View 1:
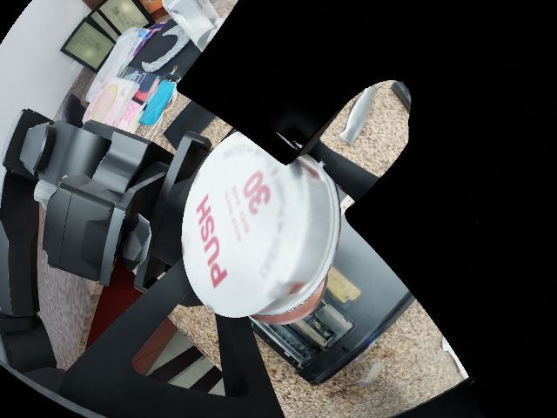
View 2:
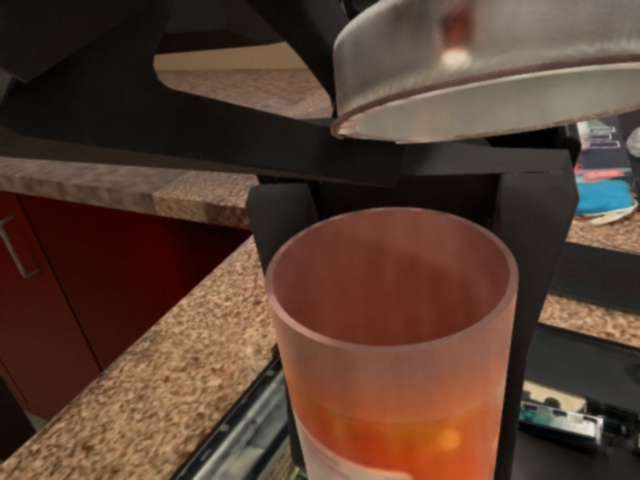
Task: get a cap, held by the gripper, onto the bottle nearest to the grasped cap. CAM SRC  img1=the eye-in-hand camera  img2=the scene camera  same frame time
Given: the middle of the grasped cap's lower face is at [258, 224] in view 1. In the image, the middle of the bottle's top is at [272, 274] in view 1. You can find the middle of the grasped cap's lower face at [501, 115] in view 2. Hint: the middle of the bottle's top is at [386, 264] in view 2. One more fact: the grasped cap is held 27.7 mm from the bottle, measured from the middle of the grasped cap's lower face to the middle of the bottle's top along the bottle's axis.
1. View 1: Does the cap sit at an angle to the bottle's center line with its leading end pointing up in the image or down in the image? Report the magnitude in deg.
12° down
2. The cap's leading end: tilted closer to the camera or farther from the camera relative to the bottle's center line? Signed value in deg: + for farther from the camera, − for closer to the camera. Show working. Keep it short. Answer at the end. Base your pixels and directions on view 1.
Leading end at [258, 224]
10 mm back along its center line: [234, 220]
If it were straight, that would be at [246, 223]
The difference has a component of 12.7 px farther from the camera
At about 3.14 px/mm, that's 12.7 / 3.14 = 4.0 mm
Its tail end leans asin(4.0 / 10) = 24° that way, so its leading end points closer to the camera
=> -24
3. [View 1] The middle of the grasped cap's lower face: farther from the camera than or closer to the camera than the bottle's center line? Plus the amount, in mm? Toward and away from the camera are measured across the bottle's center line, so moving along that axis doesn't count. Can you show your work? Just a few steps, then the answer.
View 1: leading end at [258, 224], bottle at [272, 274]
View 2: leading end at [501, 115], bottle at [386, 264]
Let g be the gap along the axis, d the offset away from view 1's camera, and s the offset downward in view 1
s ≈ -19.6 mm
In view 1 it looks -4.2 mm out along the axis: 0.32 g + 0.9 d + 0.29 s = -4.2
In view 2 it looks 24.7 mm out along the axis: 0.83 g + 0.48 d - 0.29 s = 24.7
Solving: g = 27.6 mm, d = -8.2 mm
=> 8.2 mm closer
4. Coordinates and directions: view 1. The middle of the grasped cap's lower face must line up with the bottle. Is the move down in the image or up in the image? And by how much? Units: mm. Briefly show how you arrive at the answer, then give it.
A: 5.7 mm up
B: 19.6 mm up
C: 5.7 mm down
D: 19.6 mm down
Leading end at [258, 224], bottle at [272, 274]
Gap along the axis ≈ 27.7 mm
Pushed straight on, it lands at [278, 228]
Its miss has a component of 43.5 px up in the image
Scale that way ≈ 2.22 px/mm
Offset = 43.5 / 2.22 = 19.6 mm
=> D
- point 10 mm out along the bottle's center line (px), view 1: [266, 278]
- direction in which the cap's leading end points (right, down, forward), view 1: [0.65, 0.20, 0.73]
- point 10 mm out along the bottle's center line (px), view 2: [384, 221]
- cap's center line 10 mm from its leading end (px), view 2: [497, 57]
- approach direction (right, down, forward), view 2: [0.12, 0.85, 0.51]
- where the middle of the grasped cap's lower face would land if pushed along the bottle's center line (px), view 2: [490, 250]
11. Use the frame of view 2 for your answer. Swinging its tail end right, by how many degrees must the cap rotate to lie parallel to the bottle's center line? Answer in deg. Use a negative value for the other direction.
+5
